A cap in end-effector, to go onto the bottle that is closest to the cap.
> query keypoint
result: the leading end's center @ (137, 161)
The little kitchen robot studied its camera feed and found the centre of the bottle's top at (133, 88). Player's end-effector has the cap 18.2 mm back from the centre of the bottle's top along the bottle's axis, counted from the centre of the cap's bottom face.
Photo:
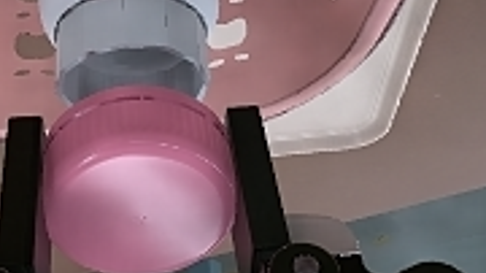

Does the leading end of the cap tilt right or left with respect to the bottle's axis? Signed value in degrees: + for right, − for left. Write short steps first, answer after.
Leading end at (137, 161)
10 mm back along its center line: (139, 194)
If it were straight, that would be at (139, 205)
The difference has a component of 0.5 px right
At about 4.9 px/mm, that's 0.5 / 4.9 = 0.1 mm
Its back end leans asin(0.1 / 10) = 1° that way, so its leading end points left
Answer: -1
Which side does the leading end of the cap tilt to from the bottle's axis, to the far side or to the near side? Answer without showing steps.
Far side
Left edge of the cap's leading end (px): (42, 166)
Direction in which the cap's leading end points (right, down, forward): [-0.09, -0.65, 0.75]
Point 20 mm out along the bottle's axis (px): (137, 169)
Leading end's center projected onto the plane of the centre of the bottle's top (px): (134, 87)
